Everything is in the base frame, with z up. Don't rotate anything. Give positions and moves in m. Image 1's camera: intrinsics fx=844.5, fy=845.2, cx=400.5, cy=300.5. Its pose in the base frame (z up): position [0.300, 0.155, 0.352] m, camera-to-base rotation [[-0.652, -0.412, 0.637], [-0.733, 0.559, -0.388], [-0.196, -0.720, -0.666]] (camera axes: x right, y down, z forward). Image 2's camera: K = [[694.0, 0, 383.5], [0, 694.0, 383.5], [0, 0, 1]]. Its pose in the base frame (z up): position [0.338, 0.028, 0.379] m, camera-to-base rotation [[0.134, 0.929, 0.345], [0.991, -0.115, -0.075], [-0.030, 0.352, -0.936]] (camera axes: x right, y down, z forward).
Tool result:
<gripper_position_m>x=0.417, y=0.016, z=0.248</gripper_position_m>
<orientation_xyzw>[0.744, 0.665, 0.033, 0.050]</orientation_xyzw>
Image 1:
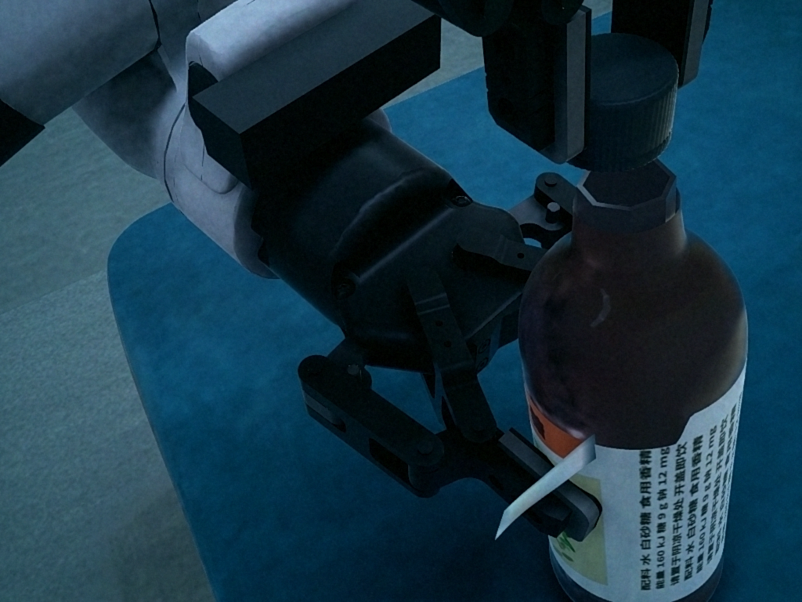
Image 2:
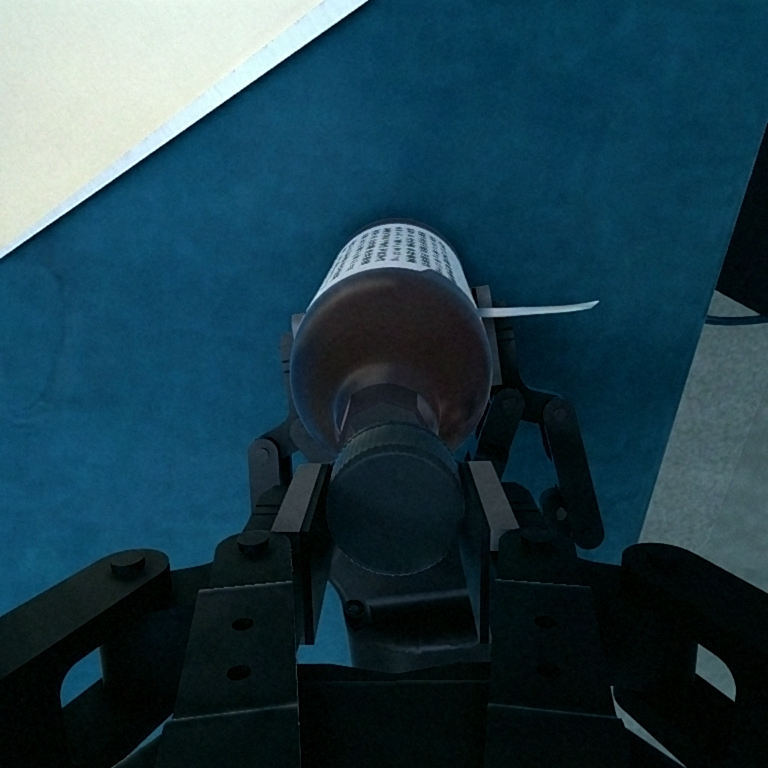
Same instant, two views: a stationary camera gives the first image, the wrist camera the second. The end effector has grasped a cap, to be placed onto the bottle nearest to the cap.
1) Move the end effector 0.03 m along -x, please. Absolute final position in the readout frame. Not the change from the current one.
x=0.387, y=0.016, z=0.248
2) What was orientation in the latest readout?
[0.744, 0.665, 0.033, 0.050]
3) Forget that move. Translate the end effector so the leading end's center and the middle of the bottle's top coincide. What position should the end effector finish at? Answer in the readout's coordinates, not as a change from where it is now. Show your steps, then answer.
Now at x=0.417, y=0.016, z=0.248
Move by x=-0.003, y=-0.002, z=-0.015
x: 0.417 - 0.003 = 0.414
y: 0.016 - 0.002 = 0.014
z: 0.248 - 0.015 = 0.233
Answer: x=0.414, y=0.014, z=0.233
